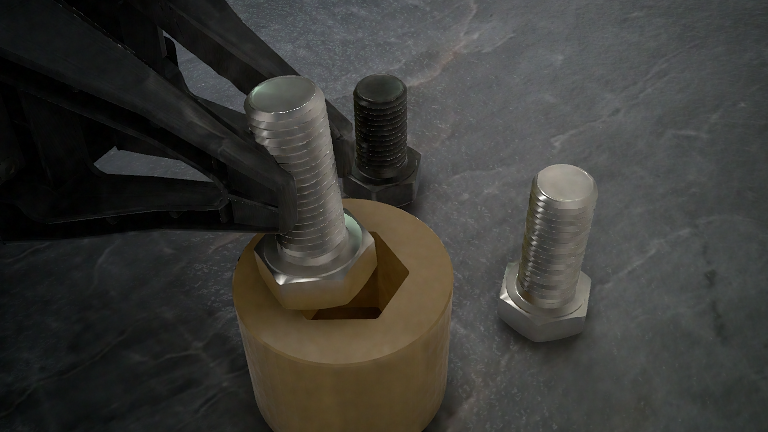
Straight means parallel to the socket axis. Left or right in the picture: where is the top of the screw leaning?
Left
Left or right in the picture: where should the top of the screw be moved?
Right
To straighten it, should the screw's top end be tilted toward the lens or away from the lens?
Toward the lens, 4 degrees.
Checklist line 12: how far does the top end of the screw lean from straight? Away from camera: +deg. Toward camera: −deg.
4°
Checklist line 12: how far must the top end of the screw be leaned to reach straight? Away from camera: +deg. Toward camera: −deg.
-4°
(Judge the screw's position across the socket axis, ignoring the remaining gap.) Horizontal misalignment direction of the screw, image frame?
left
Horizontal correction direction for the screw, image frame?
right
